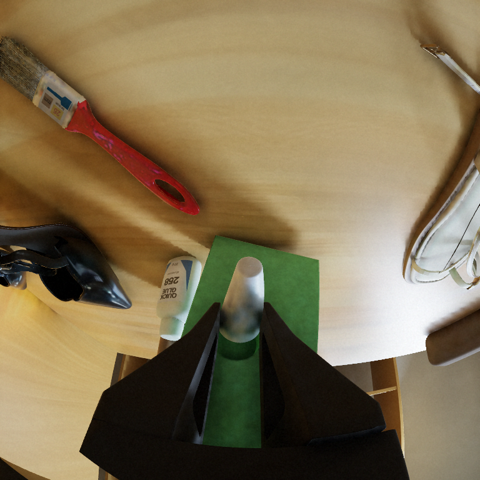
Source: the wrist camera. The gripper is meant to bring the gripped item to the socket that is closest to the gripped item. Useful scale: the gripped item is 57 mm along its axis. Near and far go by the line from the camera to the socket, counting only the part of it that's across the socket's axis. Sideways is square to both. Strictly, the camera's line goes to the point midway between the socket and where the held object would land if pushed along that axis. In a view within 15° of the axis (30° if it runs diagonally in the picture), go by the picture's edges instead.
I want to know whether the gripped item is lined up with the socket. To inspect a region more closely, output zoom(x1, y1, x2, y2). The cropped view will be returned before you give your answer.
zoom(170, 260, 320, 410)
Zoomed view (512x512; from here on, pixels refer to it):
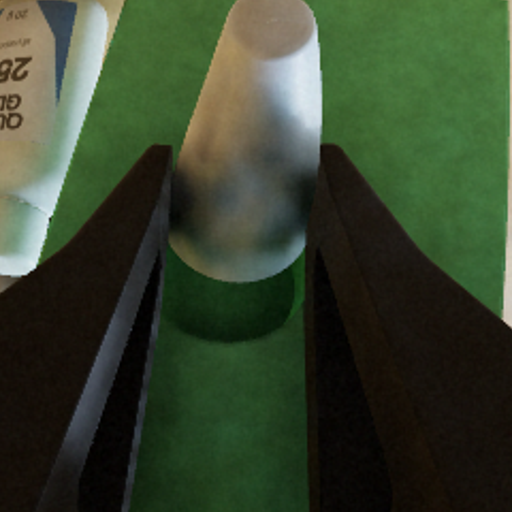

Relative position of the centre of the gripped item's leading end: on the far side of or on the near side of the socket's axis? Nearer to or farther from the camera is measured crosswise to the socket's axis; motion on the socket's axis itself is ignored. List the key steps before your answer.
Leading end at (236, 218), socket at (225, 263)
Gap along the axis ≈ 9.7 mm
Pushed straight in, it lands at (228, 237)
Its miss has a component of 25.2 px to the far side
Scale that way ≈ 5.53 px/mm
Offset = 25.2 / 5.53 = 4.6 mm
Final answer: far side

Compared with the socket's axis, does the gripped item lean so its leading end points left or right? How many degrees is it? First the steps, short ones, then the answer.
Leading end at (236, 218)
50 mm back along its center line: (266, 54)
If it were straight, that would be at (301, 59)
The difference has a component of 33.9 px left
At about 9.47 px/mm, that's 33.9 / 9.47 = 3.6 mm
Its tail end leans asin(3.6 / 50) = 4° that way, so its leading end points right
Final answer: right, 4 degrees

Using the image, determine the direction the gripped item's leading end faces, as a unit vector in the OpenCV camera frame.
[-0.07, 0.65, 0.76]
